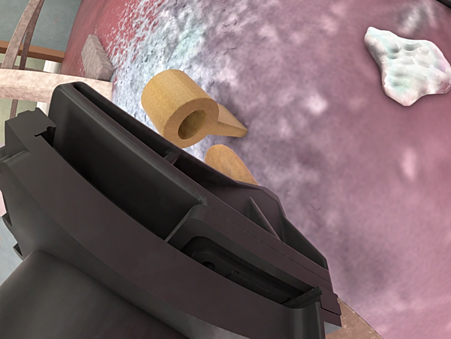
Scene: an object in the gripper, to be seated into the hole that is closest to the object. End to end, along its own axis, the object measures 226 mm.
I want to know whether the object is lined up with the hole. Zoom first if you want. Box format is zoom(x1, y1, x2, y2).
zoom(140, 100, 250, 210)
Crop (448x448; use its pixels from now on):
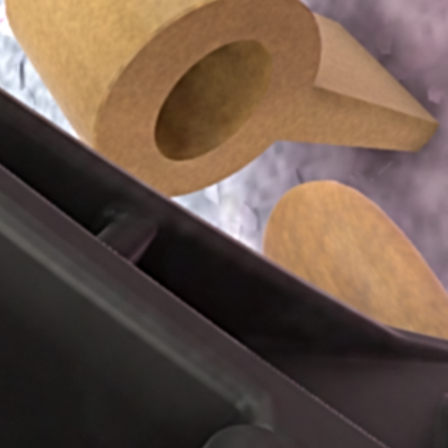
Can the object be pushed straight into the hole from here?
No. Swing the object's tail end 6 degrees right and 11 degrees farther from the camera, pivoting on its leading end. Move the object 4 mm closer to the camera. Then slide it straight in.
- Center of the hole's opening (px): [214, 102]
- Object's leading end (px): [292, 199]
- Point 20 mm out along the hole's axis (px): [266, 166]
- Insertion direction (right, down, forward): [-0.58, -0.72, 0.38]
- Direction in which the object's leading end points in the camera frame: [-0.44, -0.72, 0.54]
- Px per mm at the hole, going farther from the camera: 3.0
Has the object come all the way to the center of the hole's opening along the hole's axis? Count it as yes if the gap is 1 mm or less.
No
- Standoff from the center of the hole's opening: 27 mm
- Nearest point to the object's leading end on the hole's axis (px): [287, 191]
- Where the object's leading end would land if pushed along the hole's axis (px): [220, 110]
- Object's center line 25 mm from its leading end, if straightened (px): [370, 294]
